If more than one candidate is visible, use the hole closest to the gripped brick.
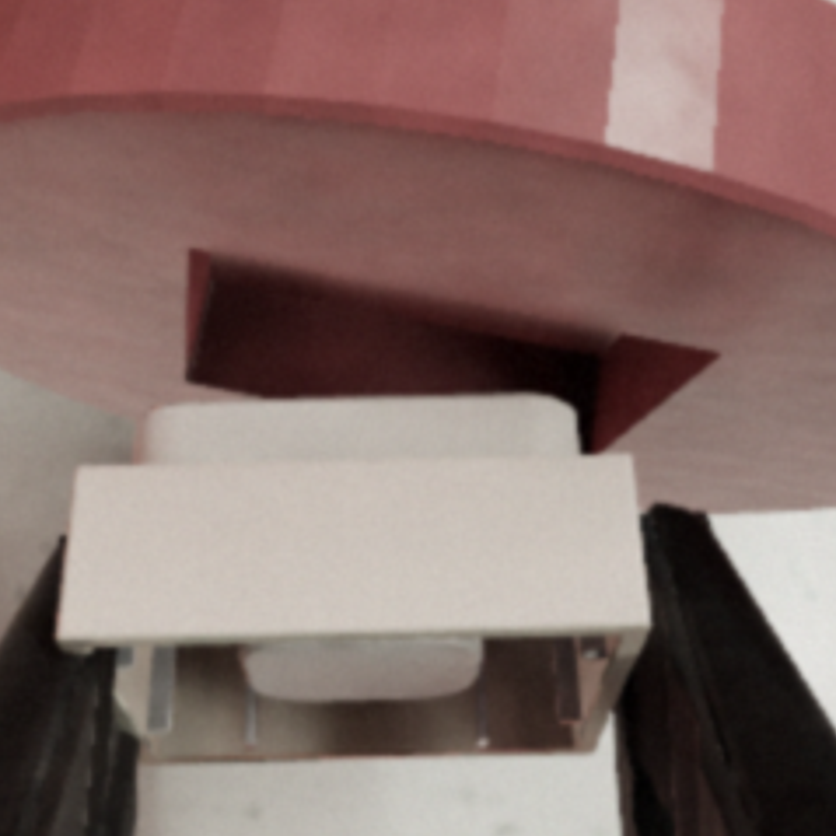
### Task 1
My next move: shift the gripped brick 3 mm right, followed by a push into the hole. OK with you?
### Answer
No. Tilt the gripped brick's tail end 10° left and 9° farther from the camera, pivoting on its leading end. Turn it 9° clockwise, as seen from its tail end. Then make that move, and guide it straight in.
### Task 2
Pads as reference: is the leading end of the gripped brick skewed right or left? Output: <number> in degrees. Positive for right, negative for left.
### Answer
0
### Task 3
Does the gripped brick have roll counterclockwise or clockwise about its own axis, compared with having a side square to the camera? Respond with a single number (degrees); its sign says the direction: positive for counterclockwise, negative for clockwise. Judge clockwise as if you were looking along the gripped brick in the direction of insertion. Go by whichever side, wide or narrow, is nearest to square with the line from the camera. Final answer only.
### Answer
1
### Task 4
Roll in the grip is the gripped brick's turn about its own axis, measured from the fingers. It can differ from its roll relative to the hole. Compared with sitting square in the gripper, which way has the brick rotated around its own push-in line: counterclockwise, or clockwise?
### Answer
It has rotated counterclockwise, by 2 degrees.
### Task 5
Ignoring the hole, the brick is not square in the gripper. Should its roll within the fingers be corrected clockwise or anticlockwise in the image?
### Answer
Clockwise
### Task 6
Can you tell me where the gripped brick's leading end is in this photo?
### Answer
(360, 476)
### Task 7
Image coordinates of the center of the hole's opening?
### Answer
(418, 369)
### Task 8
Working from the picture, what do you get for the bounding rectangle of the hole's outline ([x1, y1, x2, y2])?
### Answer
[184, 247, 723, 461]
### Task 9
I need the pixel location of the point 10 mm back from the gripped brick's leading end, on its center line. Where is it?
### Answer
(361, 632)
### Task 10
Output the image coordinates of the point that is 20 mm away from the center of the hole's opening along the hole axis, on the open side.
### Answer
(370, 680)
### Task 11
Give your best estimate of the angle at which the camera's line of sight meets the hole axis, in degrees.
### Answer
75°
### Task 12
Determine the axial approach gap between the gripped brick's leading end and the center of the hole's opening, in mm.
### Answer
8 mm
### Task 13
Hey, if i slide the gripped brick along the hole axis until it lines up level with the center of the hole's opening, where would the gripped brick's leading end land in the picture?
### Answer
(379, 364)
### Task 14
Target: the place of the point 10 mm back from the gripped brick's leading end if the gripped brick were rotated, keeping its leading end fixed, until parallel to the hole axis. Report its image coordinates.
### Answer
(334, 634)
